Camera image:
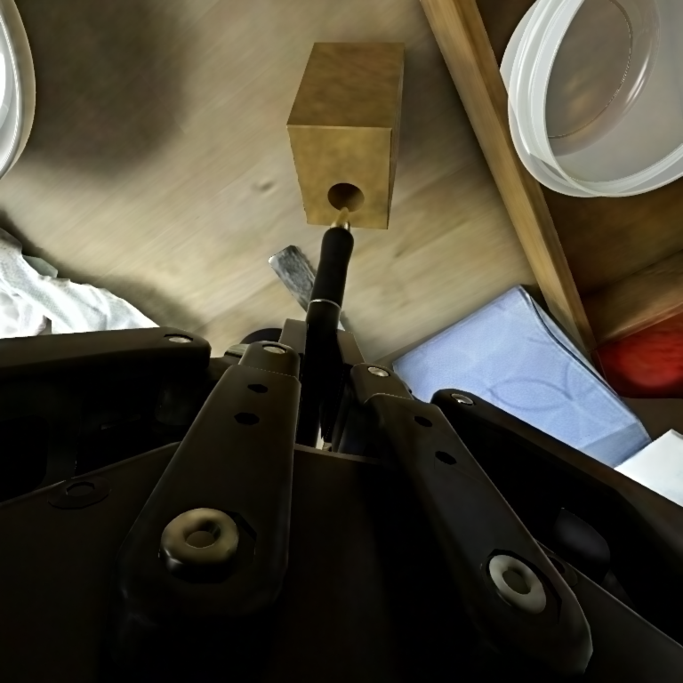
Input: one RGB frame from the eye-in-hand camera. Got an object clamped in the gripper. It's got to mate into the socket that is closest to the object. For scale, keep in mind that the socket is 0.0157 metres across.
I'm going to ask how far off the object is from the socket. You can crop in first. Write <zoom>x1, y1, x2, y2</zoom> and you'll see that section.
<zoom>250, 100, 450, 300</zoom>
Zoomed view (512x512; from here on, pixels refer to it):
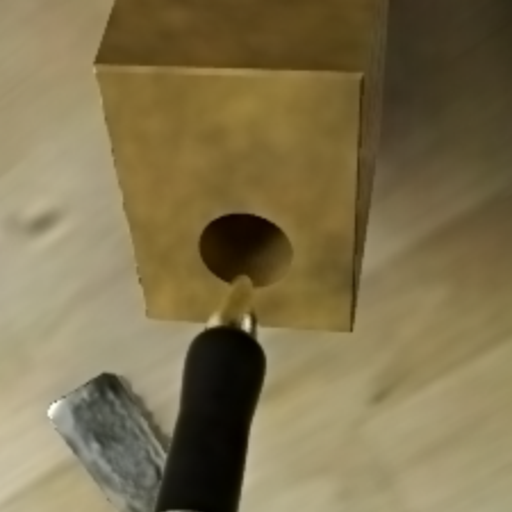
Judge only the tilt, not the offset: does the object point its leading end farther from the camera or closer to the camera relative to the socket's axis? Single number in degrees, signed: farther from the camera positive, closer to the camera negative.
-0.1
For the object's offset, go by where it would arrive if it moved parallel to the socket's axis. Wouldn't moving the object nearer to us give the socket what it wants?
No
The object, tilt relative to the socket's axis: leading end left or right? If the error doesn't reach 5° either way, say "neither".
neither
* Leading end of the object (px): (242, 280)
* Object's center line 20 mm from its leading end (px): (222, 381)
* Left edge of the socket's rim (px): (199, 241)
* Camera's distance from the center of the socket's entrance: 17.4 cm
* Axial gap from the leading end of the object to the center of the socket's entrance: 11.0 mm
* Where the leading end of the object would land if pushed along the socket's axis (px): (253, 230)
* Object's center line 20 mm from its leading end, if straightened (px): (221, 380)
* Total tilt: 0.3°
